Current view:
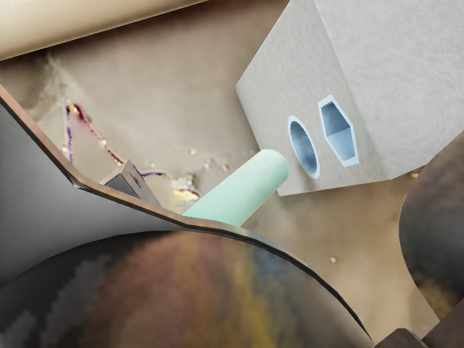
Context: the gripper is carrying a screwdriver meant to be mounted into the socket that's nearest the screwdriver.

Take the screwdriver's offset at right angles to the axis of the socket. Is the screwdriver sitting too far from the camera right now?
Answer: Yes
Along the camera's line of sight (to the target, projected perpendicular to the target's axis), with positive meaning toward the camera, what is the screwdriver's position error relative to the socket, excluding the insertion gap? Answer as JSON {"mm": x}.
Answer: {"mm": -5.7}
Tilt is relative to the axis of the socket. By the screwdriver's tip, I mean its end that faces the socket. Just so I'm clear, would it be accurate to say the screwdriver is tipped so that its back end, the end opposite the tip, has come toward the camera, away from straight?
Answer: Yes
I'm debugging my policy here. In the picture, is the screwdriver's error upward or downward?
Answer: Downward
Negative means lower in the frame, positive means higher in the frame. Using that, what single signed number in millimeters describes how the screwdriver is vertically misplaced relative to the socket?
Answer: -0.9 mm
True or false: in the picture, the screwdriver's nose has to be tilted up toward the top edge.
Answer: False
